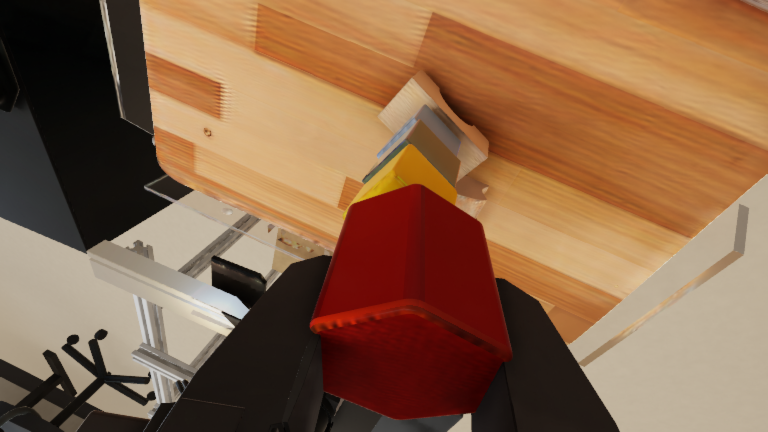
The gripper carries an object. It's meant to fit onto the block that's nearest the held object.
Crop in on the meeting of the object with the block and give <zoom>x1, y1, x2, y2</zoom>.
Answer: <zoom>200, 62, 570, 432</zoom>
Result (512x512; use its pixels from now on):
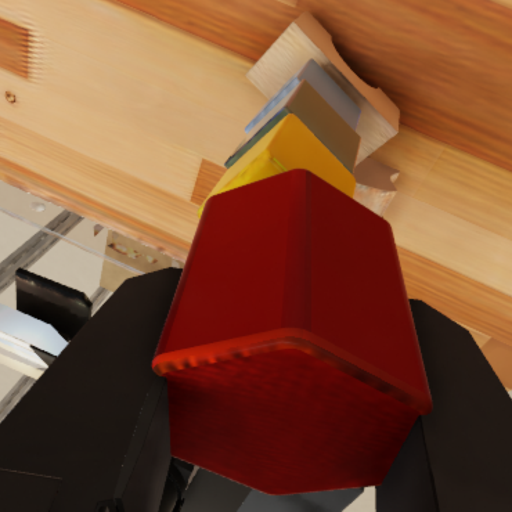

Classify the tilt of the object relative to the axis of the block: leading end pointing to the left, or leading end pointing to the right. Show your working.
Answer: Leading end at [291, 249]
30 mm back along its center line: [284, 368]
If it were straight, that would be at [251, 356]
The difference has a component of 35.1 px to the right
At about 6.2 px/mm, that's 35.1 / 6.2 = 5.7 mm
Its back end leans asin(5.7 / 30) = 11° that way, so its leading end points to the left
So: left

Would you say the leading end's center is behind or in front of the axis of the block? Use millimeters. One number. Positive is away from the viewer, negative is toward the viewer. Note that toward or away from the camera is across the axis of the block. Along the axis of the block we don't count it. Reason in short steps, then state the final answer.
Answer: Leading end at [291, 249], block at [266, 224]
Gap along the axis ≈ 16.5 mm
Pushed straight on, it lands at [305, 210]
Its miss has a component of 27.7 px toward the viewer
Scale that way ≈ 3.28 px/mm
Offset = 27.7 / 3.28 = 8.4 mm
So: -8.4

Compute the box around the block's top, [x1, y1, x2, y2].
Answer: [194, 152, 346, 284]

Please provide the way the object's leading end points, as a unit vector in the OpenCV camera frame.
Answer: [0.10, -0.58, 0.81]

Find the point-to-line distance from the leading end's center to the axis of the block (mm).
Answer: 11.3 mm
